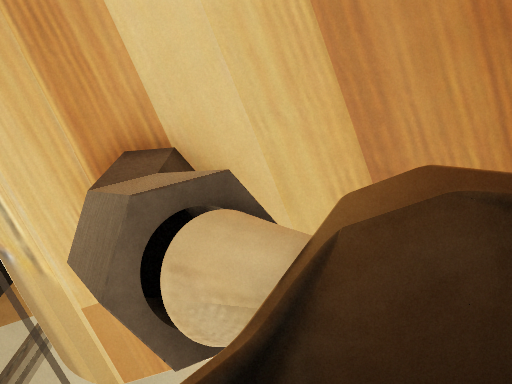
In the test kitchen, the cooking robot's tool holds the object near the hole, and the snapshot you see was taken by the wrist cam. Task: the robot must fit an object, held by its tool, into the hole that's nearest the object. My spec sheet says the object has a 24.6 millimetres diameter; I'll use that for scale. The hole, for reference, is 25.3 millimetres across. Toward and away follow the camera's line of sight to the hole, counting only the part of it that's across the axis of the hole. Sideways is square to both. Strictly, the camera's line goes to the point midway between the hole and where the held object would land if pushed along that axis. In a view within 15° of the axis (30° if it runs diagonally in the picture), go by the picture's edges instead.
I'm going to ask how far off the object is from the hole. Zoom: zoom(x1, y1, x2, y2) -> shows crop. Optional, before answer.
zoom(90, 164, 310, 384)
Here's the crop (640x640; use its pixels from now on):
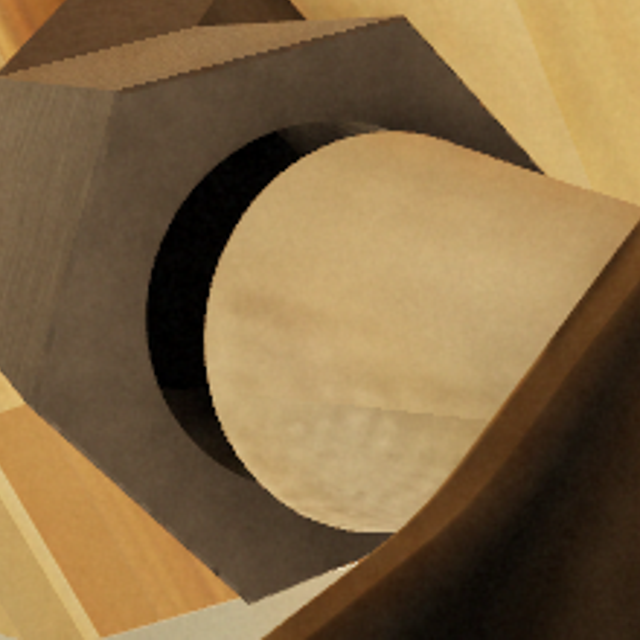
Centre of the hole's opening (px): (330, 306)
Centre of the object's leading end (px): (387, 328)
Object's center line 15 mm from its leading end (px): (510, 349)
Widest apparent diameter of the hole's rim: 377 px
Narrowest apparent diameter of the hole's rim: 345 px
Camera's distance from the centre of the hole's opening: 11.0 cm
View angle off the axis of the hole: 21 deg
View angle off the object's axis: 27 deg
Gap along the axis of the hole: 9.8 mm
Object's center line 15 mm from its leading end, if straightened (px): (489, 372)
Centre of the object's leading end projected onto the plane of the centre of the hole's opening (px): (335, 306)

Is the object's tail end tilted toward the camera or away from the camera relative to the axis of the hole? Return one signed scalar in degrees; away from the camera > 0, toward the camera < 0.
3

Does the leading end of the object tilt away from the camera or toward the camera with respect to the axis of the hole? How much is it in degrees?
Toward, 3 deg

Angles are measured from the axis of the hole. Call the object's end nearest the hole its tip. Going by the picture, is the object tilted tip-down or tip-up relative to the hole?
tip-down

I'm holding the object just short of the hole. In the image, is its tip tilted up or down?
Down
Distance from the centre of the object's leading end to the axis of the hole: 0.3 mm
